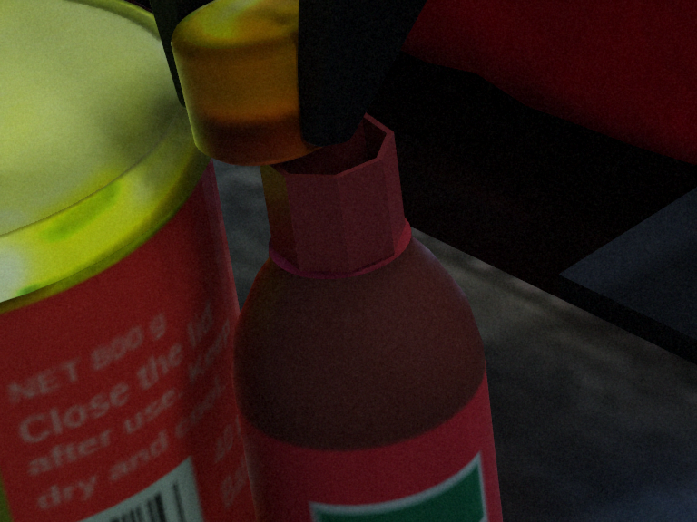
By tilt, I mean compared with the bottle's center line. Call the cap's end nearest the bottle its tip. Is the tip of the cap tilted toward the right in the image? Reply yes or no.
yes

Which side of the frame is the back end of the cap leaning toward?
Left

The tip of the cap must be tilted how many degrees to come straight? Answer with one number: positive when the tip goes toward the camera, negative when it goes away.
-4°

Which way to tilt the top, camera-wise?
Toward the camera.

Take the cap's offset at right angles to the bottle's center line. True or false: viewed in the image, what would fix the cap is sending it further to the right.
True

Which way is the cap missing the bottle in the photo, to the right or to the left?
It's missing it to the left.

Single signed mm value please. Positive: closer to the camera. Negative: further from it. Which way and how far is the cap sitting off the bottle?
-4.8
